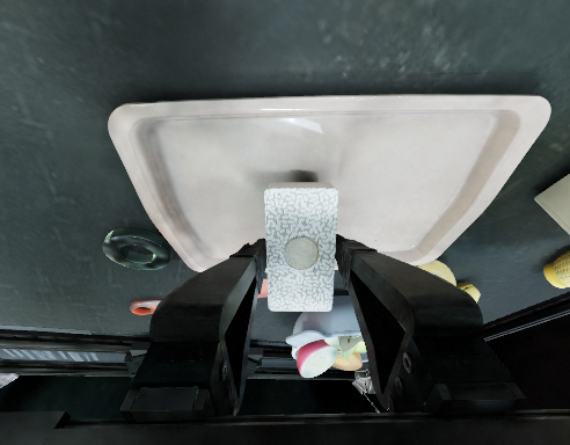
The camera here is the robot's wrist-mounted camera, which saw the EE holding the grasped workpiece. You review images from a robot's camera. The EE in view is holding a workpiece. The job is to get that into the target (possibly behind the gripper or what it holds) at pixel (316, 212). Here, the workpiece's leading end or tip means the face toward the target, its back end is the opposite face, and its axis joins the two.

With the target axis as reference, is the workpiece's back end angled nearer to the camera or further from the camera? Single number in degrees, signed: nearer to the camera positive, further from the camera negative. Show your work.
If it were straight, the workpiece would be seen about 54° from end-on
It's seen about 21° from end-on
Its back end leans 54 - 21 = 33° nearer to the camera, so its leading end points further from the camera
Final answer: +33
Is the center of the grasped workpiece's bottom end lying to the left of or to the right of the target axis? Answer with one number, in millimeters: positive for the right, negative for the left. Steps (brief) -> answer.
Leading end at (300, 240), target at (316, 212)
Gap along the axis ≈ 23.7 mm
Pushed straight in, it lands at (297, 212)
Its miss has a component of 19.2 px to the left
Scale that way ≈ 1.49 px/mm
Offset = 19.2 / 1.49 = 12.9 mm
Final answer: -12.9
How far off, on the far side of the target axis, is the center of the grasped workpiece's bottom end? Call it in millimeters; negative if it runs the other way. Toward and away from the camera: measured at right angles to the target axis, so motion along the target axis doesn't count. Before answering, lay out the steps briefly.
Leading end at (300, 240), target at (316, 212)
Gap along the axis ≈ 23.7 mm
Pushed straight in, it lands at (297, 212)
Its miss has a component of 2.5 px nearer to the camera
Scale that way ≈ 1.01 px/mm
Offset = 2.5 / 1.01 = 2.5 mm
Final answer: -2.5
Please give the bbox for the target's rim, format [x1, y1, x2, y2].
[105, 109, 538, 269]
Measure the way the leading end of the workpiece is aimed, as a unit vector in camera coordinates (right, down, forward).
[0.01, -0.28, 0.96]
